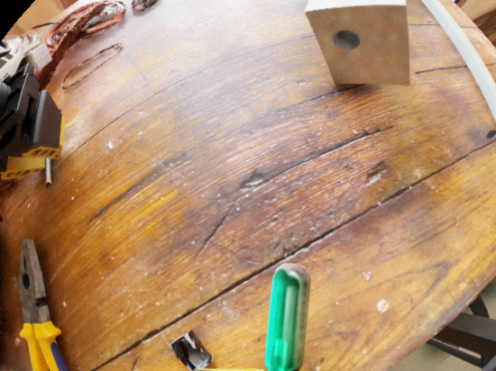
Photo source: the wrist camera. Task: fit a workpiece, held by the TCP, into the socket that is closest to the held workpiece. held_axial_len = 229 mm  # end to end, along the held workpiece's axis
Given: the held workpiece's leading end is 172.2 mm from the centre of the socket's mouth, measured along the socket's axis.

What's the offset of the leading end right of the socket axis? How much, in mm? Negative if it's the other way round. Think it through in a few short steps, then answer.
Leading end at (293, 264), socket at (346, 40)
Gap along the axis ≈ 172.2 mm
Pushed straight in, it lands at (342, 31)
Its miss has a component of 5.2 px left
Scale that way ≈ 1.35 px/mm
Offset = 5.2 / 1.35 = 3.9 mm
So: -3.9

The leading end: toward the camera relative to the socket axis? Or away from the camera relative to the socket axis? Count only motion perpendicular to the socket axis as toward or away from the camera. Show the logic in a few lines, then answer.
Leading end at (293, 264), socket at (346, 40)
Gap along the axis ≈ 172.2 mm
Pushed straight in, it lands at (342, 31)
Its miss has a component of 7.8 px toward the camera
Scale that way ≈ 0.95 px/mm
Offset = 7.8 / 0.95 = 8.2 mm
So: toward

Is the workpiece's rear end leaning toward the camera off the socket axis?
yes

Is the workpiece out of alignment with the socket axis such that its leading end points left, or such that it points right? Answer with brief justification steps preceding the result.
Leading end at (293, 264)
30 mm back along its center line: (287, 325)
If it were straight, that would be at (282, 323)
The difference has a component of 5.4 px right
At about 2.05 px/mm, that's 5.4 / 2.05 = 2.6 mm
Its rear end leans asin(2.6 / 30) = 5° that way, so its leading end points left
So: left
